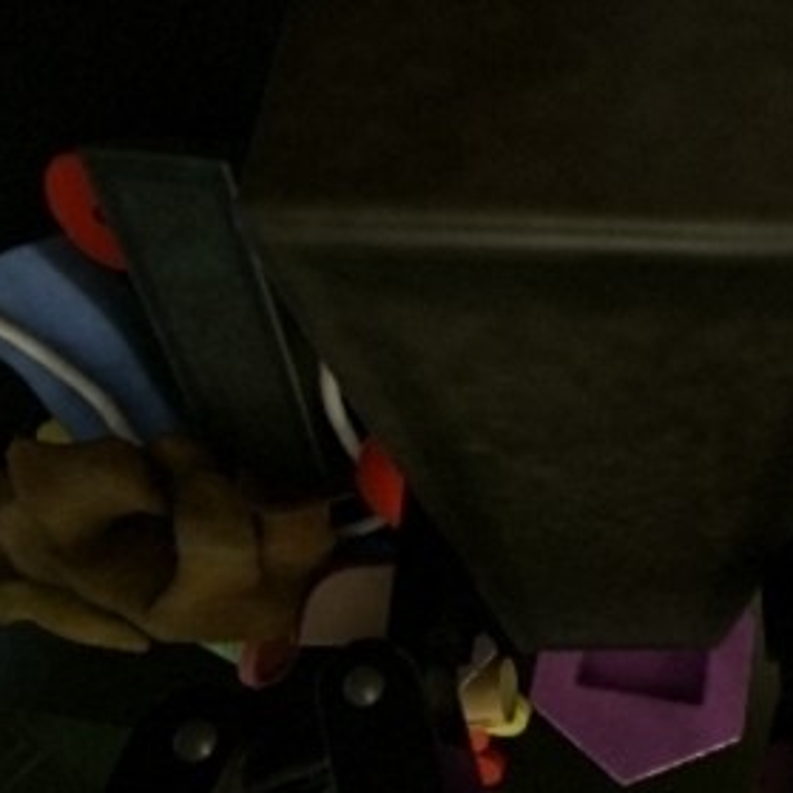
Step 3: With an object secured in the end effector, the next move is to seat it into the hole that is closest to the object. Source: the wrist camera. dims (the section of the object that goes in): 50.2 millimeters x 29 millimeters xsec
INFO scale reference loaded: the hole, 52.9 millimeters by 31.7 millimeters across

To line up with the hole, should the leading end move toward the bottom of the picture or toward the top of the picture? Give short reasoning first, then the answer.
Leading end at (620, 596), hole at (645, 657)
Gap along the axis ≈ 103.1 mm
Pushed straight in, it lands at (619, 677)
Its miss has a component of 20.9 px toward the bottom of the picture
Scale that way ≈ 2.45 px/mm
Offset = 20.9 / 2.45 = 8.5 mm
Answer: up
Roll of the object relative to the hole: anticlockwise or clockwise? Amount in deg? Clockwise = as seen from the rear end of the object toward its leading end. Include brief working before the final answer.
Across its leading end, its midline runs from (521, 597) to (718, 596)
Matched to the hole, that would run from (523, 580) to (717, 613)
So it's rolled about 10° anticlockwise
Answer: 10° anticlockwise
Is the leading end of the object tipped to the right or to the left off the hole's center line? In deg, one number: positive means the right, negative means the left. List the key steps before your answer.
Leading end at (620, 596)
50 mm back along its center line: (620, 512)
If it were straight, that would be at (622, 508)
The difference has a component of 1.6 px to the left
At about 5.57 px/mm, that's 1.6 / 5.57 = 0.3 mm
Its rear end leans asin(0.3 / 50) = 0° that way
Answer: 0
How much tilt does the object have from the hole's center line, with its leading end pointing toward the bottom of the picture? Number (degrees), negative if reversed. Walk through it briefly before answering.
Leading end at (620, 596)
50 mm back along its center line: (620, 512)
If it were straight, that would be at (622, 508)
The difference has a component of 3.9 px toward the bottom of the picture
At about 5.02 px/mm, that's 3.9 / 5.02 = 0.8 mm
Its rear end leans asin(0.8 / 50) = 1° that way, so its leading end points toward the top of the picture
Answer: -1
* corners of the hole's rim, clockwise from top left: (589, 609), (714, 631), (704, 707), (573, 684)
